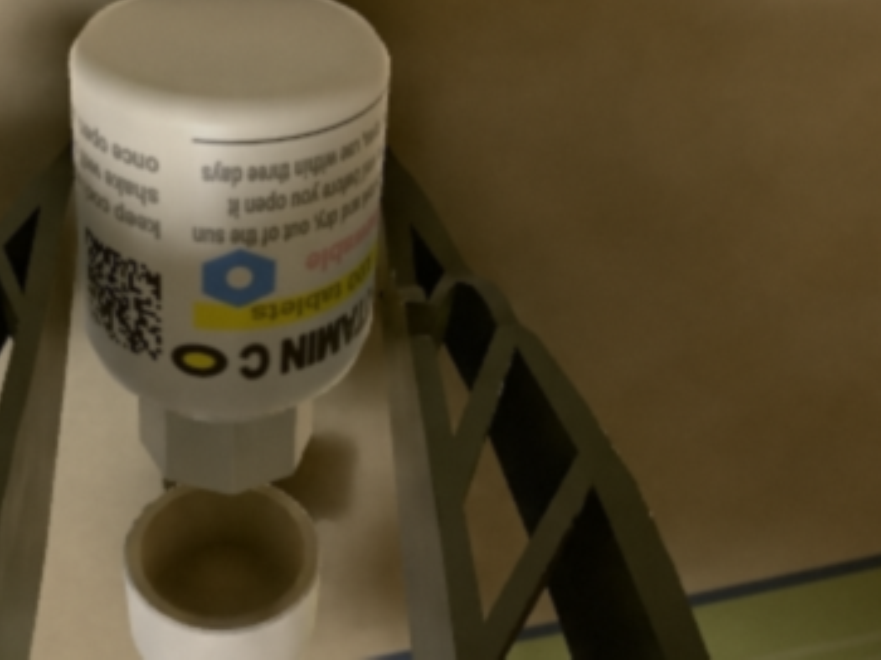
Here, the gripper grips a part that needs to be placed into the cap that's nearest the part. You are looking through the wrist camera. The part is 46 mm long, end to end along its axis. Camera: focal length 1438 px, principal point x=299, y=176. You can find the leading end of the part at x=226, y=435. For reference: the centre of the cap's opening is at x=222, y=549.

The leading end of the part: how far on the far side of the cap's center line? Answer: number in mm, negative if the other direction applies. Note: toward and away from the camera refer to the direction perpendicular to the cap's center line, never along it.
-5.0
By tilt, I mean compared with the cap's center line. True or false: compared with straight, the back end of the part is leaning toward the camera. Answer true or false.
false
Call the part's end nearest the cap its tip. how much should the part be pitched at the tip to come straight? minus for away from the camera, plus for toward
-6.3°
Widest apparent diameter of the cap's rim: 165 px
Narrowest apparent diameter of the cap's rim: 132 px
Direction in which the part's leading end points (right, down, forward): [-0.03, 0.87, 0.50]
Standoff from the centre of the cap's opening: 24.1 mm
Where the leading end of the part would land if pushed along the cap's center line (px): x=226, y=583
